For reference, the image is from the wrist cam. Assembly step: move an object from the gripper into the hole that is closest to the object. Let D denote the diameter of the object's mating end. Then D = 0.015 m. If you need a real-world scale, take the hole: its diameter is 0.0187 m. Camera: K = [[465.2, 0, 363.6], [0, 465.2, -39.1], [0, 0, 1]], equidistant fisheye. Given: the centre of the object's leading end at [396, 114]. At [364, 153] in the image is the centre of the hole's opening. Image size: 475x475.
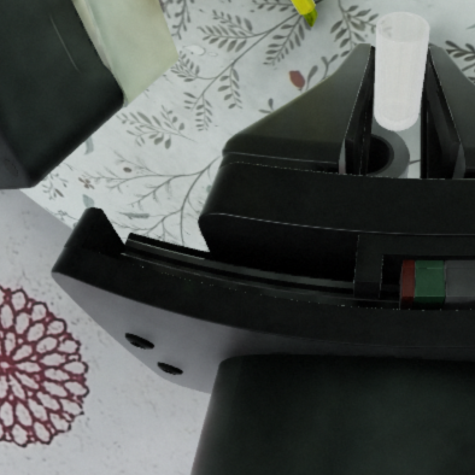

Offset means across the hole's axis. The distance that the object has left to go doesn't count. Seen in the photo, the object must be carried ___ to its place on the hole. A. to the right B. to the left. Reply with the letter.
B
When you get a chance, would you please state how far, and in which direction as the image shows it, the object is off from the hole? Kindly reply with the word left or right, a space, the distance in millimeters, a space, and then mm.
right 10.3 mm
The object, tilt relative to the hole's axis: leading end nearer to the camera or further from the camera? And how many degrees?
3.1° further
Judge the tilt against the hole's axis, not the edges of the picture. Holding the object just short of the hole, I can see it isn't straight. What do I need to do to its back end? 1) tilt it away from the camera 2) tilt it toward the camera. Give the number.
1
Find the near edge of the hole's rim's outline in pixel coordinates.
[362, 173]
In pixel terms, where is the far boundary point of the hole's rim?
[365, 135]
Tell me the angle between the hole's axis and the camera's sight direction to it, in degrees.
41.4
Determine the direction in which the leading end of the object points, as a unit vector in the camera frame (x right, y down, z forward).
[-0.01, 0.88, 0.47]
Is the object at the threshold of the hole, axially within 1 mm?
No
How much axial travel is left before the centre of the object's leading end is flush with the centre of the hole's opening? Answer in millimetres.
20.9 mm
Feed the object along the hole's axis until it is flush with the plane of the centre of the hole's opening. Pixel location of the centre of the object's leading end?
[392, 155]
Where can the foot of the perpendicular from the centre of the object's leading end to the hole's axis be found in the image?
[365, 112]
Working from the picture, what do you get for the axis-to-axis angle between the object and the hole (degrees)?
3.1
